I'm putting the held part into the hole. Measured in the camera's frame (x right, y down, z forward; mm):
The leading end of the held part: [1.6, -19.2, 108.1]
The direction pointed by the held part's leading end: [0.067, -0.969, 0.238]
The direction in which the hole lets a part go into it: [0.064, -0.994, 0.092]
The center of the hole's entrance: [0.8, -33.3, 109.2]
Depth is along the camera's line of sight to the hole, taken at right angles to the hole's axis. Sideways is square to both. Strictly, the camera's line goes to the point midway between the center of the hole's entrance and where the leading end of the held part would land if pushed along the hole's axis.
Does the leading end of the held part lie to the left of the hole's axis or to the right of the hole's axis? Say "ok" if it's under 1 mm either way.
right
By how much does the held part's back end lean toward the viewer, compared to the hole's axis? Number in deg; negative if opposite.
8
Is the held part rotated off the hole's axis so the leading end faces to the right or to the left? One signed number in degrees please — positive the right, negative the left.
0
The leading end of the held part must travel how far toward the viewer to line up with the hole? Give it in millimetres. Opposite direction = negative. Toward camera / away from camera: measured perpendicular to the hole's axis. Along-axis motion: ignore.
0.2
